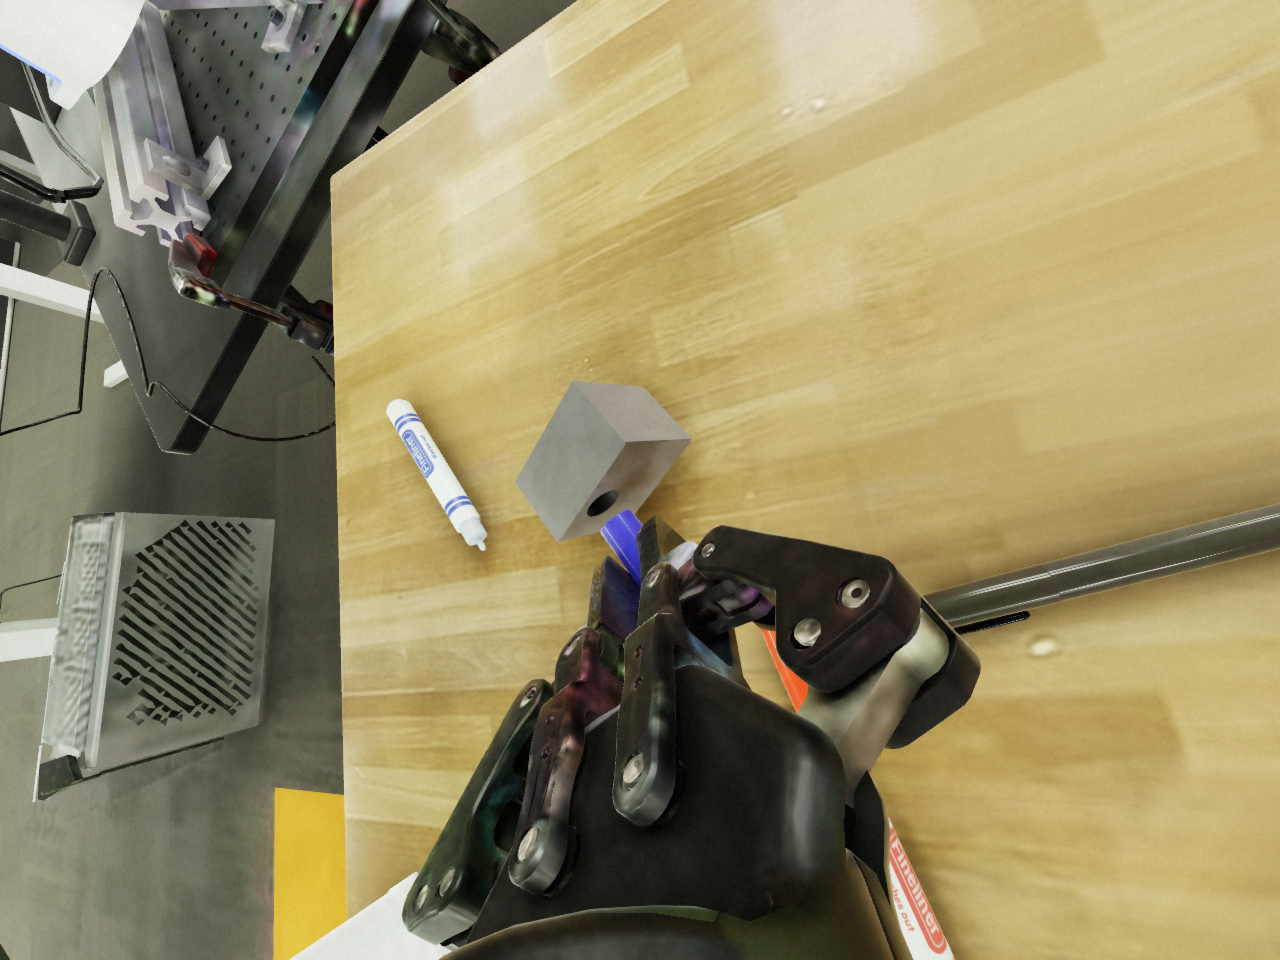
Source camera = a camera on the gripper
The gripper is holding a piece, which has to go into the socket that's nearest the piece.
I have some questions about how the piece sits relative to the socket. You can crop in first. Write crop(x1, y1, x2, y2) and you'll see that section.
crop(540, 440, 660, 560)
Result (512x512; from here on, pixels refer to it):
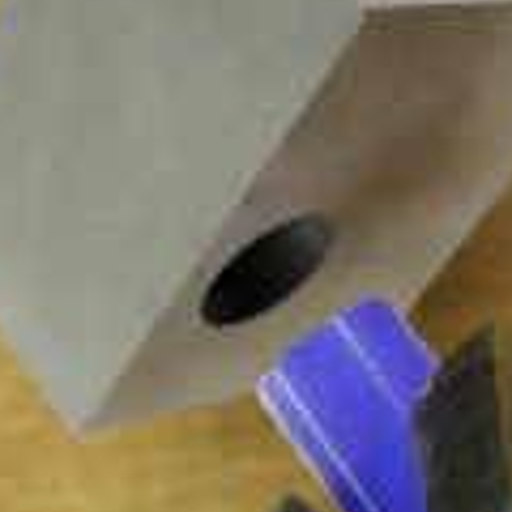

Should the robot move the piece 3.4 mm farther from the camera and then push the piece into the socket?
Not yet. Tilt the piece's rear end 7° closer to the camera, pivoting on its leading end. Then make that move, and slide it straight in.
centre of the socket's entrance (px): [270, 270]
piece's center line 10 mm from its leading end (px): [389, 435]
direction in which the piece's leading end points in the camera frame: [-0.59, -0.76, 0.28]

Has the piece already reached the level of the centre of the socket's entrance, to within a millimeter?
no
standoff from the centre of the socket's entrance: 10.5 mm
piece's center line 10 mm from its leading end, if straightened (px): [389, 431]
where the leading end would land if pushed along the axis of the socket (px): [257, 261]
